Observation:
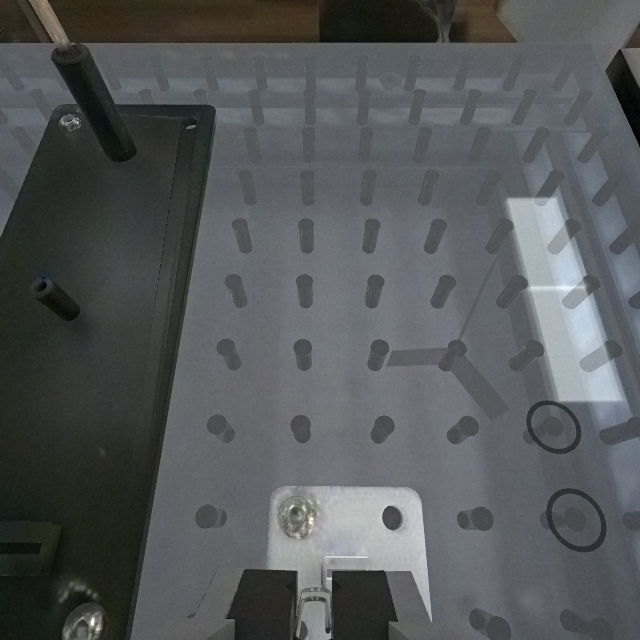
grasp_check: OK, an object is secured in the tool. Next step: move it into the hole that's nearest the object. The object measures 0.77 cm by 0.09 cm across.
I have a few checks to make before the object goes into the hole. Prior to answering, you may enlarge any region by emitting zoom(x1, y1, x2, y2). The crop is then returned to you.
zoom(250, 460, 430, 640)
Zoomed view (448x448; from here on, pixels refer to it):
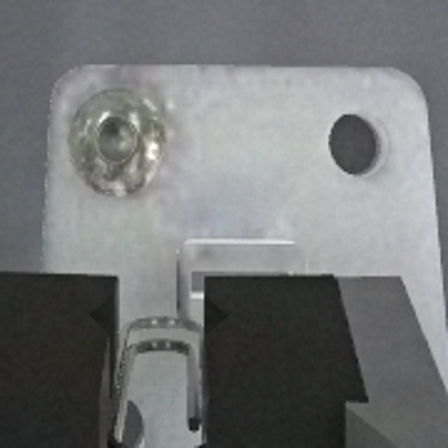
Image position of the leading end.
(164, 321)
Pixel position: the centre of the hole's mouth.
(242, 285)
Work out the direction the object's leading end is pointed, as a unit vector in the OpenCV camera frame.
[0.01, 0.35, 0.94]
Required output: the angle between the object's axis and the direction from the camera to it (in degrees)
12°
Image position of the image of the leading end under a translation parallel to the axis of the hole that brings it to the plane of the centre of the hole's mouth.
(165, 316)
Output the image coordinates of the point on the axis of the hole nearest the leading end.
(245, 289)
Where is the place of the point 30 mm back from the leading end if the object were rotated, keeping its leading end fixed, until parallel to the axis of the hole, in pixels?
(158, 376)
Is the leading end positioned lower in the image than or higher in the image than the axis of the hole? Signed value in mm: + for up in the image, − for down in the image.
-2.5
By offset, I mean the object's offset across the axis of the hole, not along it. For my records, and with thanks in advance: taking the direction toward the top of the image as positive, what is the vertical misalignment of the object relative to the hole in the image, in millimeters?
-2.5 mm
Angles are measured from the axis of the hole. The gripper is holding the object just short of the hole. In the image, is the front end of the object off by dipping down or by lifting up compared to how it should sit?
up
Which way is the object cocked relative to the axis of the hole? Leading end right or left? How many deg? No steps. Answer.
0°
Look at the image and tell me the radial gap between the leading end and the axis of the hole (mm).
7.7 mm
